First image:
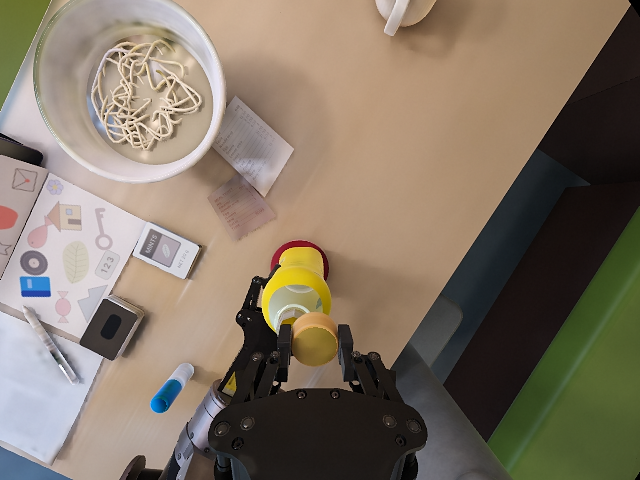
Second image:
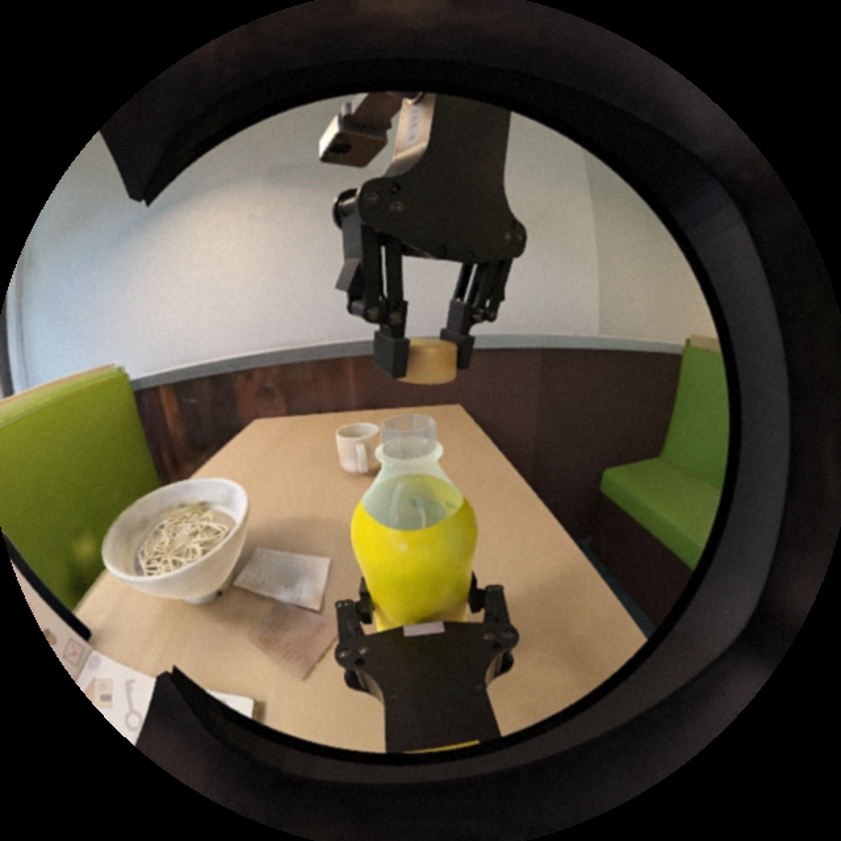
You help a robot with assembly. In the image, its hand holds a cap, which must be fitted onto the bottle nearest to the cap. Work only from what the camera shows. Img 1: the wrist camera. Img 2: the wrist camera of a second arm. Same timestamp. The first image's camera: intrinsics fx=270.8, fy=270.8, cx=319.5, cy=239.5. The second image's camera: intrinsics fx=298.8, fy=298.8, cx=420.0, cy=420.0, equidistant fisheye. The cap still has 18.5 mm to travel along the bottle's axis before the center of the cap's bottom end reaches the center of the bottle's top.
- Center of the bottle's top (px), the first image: [292, 331]
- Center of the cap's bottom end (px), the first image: [314, 332]
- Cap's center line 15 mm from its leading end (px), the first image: [315, 345]
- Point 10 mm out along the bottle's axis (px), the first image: [292, 337]
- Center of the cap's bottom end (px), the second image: [423, 375]
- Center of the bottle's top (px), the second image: [407, 422]
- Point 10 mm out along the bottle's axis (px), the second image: [406, 400]
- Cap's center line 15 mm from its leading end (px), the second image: [424, 344]
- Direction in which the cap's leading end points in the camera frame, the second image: [-0.04, 0.92, 0.40]
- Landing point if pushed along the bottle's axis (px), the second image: [424, 411]
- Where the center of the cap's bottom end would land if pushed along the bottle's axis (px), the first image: [313, 321]
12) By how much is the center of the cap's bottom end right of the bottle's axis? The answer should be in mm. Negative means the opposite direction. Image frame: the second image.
8.3
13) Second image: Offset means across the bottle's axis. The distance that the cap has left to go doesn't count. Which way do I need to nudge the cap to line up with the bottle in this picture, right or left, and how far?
Left, 8.3 mm
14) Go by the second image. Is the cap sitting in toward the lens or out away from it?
out
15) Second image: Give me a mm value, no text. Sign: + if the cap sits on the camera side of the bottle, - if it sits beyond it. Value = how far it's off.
-15.7
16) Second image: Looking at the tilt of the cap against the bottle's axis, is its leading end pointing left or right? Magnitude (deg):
Left, 4°
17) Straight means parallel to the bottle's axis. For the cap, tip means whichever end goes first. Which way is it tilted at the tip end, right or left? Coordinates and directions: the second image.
left
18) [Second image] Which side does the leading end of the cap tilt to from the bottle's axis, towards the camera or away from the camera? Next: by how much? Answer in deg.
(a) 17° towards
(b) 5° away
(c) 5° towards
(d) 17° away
b
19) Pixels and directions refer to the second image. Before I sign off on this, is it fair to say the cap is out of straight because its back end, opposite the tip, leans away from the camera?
No
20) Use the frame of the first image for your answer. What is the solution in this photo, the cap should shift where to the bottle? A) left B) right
A
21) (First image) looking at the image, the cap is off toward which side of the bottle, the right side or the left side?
the right side
